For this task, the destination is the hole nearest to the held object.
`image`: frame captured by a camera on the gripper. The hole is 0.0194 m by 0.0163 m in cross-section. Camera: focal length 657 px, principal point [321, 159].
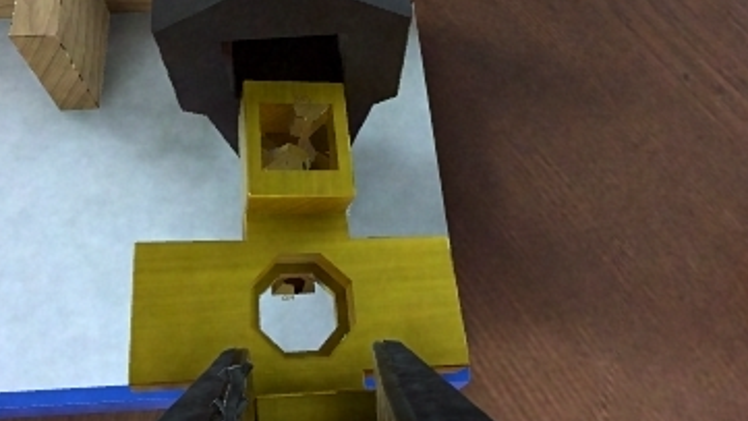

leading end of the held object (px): [288, 102]
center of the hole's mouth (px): [286, 68]
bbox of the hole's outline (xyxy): [219, 33, 347, 98]
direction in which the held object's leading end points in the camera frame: [-0.08, -0.89, 0.44]
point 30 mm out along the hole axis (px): [297, 243]
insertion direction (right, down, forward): [-0.07, -0.89, 0.45]
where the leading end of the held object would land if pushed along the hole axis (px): [287, 85]

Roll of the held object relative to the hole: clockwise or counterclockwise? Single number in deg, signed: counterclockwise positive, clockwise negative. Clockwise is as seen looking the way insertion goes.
-10.1

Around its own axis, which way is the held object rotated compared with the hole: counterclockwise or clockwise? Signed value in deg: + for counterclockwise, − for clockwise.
-10.1

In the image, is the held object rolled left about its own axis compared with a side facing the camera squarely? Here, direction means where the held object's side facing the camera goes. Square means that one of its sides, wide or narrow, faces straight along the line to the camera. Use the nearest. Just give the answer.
no

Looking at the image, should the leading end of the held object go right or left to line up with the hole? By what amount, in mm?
0.0 mm

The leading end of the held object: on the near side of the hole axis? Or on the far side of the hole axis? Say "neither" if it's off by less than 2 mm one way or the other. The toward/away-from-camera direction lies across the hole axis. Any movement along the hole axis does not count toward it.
far side

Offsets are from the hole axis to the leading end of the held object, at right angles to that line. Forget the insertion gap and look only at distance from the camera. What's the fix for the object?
Move it toward the camera.

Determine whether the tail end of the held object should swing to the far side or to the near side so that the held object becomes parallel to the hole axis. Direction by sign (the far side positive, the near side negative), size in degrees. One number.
-0.4
